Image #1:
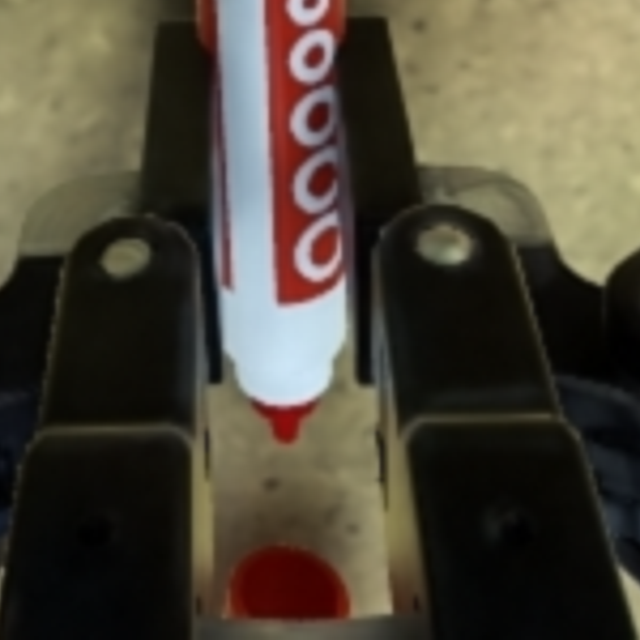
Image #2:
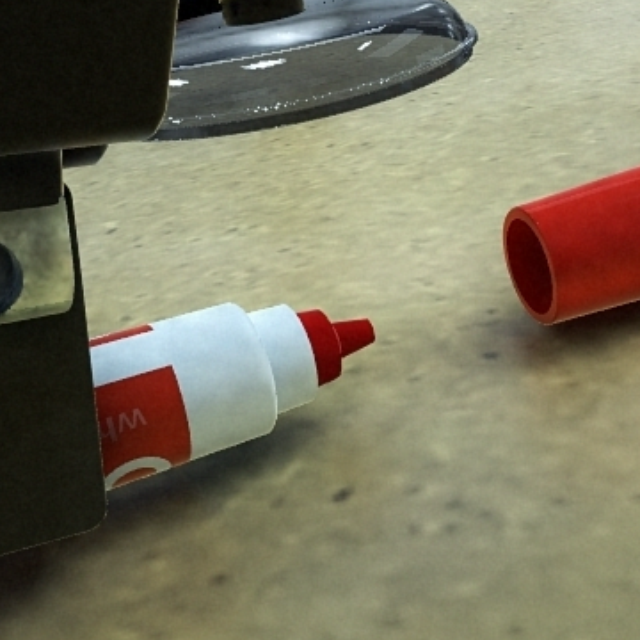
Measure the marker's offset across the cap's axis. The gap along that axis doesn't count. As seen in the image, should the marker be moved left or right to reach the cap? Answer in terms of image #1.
Right
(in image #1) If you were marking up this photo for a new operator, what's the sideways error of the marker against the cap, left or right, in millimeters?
Left, 3 mm
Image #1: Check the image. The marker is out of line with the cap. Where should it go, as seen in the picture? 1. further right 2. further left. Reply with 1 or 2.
1
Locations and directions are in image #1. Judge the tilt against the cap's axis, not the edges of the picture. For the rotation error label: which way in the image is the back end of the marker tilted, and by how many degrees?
Left, 8°
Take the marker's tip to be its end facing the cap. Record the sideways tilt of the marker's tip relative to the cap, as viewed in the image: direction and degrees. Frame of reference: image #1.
Right, 8°
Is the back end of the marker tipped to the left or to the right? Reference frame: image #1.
left
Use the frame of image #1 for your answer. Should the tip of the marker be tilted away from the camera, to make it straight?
No
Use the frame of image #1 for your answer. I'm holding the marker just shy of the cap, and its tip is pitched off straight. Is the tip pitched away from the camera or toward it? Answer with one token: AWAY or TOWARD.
AWAY
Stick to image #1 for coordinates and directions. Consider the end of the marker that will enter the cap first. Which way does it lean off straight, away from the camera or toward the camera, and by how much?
Away from the camera, 5°
